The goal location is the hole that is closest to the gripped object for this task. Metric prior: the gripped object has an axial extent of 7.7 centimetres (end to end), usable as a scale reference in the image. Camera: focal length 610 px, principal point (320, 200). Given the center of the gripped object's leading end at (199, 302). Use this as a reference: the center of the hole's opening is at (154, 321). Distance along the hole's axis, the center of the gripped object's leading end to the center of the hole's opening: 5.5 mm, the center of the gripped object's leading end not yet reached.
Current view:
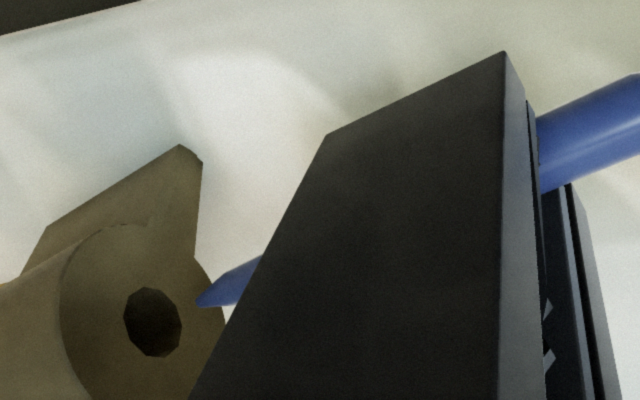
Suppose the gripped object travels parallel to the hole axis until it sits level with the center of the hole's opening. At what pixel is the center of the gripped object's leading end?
(177, 311)

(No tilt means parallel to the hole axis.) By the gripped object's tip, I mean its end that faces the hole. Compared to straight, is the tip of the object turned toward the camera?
Yes

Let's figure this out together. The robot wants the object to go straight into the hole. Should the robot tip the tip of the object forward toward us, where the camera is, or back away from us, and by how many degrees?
Back away from us, 4 degrees.

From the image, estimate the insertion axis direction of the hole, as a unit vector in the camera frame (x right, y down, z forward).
[-0.79, 0.38, 0.47]

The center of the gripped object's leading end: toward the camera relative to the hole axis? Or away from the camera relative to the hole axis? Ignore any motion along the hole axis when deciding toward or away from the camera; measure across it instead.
Away

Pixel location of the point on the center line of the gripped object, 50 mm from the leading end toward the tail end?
(465, 187)

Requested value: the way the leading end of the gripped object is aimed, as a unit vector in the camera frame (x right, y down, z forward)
[-0.83, 0.39, 0.40]

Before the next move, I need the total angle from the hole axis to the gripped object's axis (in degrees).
4 deg
